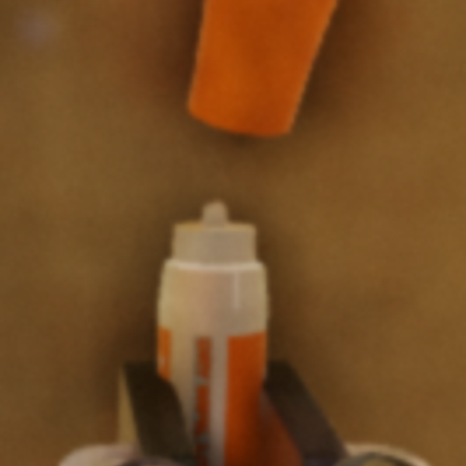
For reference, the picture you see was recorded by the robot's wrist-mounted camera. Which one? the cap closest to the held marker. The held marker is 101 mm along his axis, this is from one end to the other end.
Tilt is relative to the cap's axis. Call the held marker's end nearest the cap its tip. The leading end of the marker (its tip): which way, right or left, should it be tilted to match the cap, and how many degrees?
Right, 12°

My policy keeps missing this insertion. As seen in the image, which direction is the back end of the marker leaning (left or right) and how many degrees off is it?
Right, 12 degrees

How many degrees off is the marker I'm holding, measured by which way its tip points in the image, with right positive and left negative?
-12°

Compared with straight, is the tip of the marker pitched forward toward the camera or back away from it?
The tip is pitched back away from the camera.

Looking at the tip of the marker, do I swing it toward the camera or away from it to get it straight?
Toward
